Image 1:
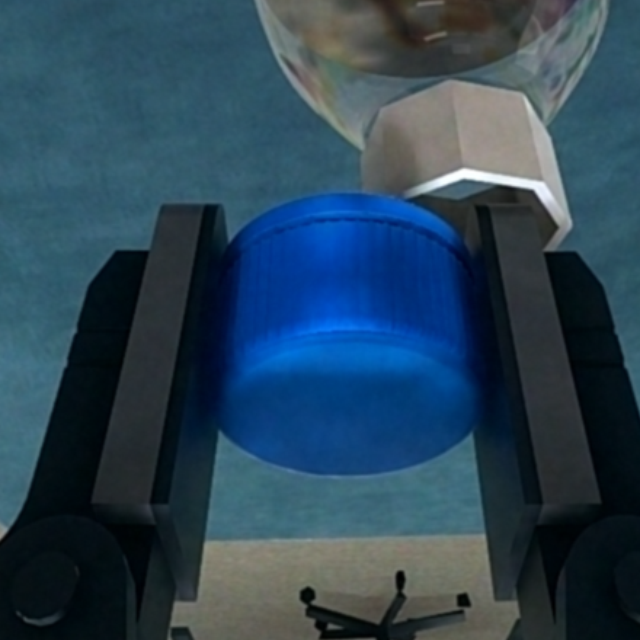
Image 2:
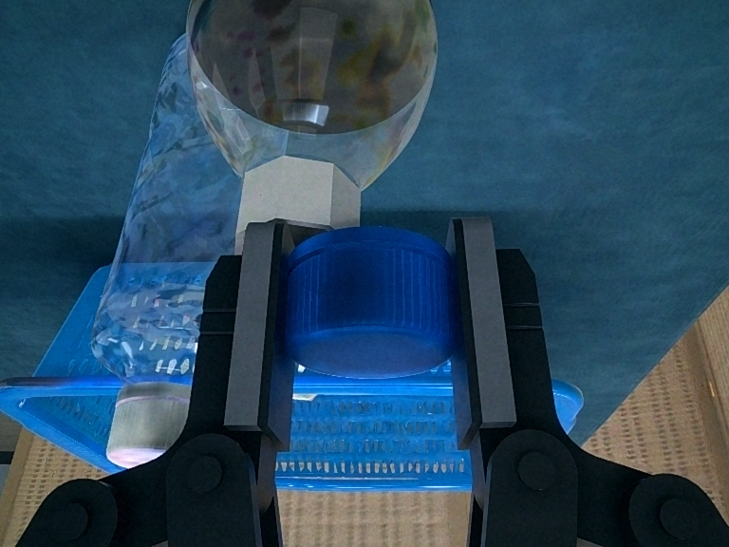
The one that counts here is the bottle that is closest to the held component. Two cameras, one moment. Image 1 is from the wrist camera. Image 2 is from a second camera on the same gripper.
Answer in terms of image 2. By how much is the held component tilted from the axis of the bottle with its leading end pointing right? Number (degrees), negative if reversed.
-1.0
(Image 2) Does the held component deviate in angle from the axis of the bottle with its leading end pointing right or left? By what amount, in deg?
left, 1.0 deg
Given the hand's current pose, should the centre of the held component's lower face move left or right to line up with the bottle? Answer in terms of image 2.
left
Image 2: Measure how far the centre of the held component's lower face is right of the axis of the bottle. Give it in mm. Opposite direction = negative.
14.4
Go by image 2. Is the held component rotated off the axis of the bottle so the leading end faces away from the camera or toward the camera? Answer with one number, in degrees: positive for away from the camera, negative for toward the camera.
-4.9
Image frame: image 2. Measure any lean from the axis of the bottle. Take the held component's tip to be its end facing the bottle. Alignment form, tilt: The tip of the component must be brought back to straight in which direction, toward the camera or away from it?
The tip must be brought back 4.9° away from the camera.
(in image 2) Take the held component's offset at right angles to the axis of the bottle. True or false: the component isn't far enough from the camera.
True
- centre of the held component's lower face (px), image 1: x=346, y=279
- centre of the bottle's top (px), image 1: x=466, y=236
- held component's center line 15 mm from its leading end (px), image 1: x=348, y=390
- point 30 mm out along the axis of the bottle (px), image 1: x=501, y=484
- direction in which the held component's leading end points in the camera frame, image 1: [-0.02, -0.66, 0.75]
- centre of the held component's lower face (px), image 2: x=370, y=265
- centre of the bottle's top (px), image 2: x=295, y=255
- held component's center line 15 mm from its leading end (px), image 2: x=369, y=341
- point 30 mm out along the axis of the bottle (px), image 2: x=282, y=403
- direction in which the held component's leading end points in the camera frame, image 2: [0.01, -0.90, 0.43]
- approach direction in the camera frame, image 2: [0.02, -0.86, 0.51]
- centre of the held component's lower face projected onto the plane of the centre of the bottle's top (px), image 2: x=370, y=247
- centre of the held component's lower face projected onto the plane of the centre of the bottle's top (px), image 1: x=345, y=251
